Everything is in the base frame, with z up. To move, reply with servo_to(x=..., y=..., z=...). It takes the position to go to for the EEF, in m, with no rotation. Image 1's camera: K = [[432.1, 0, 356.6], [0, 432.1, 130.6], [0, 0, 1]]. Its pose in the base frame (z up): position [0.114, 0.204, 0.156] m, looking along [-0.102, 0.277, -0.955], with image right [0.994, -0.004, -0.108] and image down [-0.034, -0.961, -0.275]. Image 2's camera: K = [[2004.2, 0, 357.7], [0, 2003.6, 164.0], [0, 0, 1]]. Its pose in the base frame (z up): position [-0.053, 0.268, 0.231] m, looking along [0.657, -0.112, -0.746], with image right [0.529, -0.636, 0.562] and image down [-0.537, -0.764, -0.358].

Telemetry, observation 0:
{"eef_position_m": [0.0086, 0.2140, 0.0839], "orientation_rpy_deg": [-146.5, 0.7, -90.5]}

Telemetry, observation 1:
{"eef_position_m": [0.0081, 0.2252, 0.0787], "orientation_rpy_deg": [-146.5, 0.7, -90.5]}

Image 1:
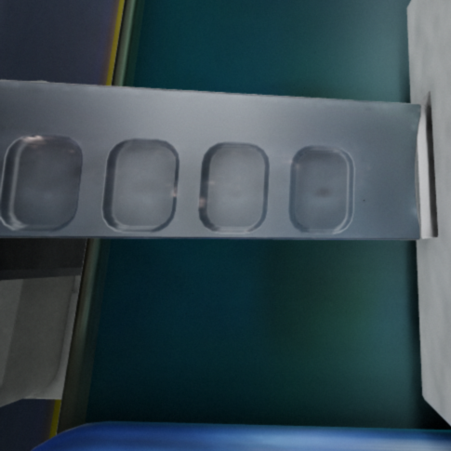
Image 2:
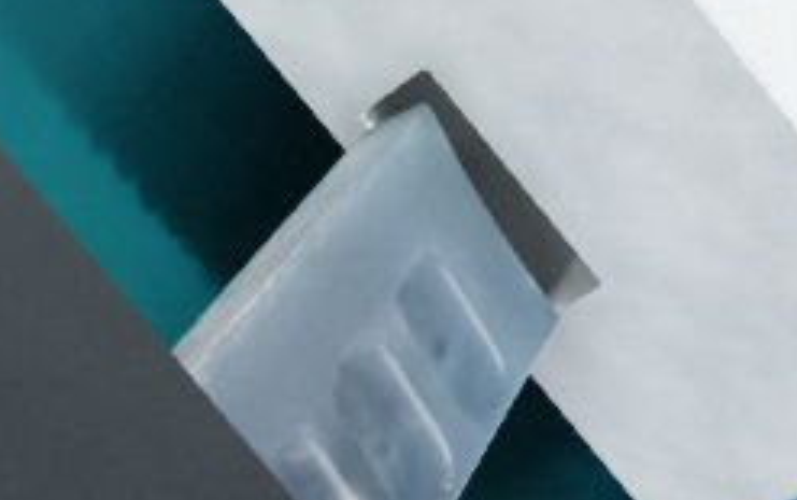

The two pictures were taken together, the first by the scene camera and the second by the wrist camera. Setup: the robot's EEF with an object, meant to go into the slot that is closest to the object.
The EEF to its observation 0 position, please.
servo_to(x=0.0086, y=0.2140, z=0.0839)
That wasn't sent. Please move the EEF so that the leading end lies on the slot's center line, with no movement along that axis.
servo_to(x=0.0089, y=0.2263, z=0.0816)
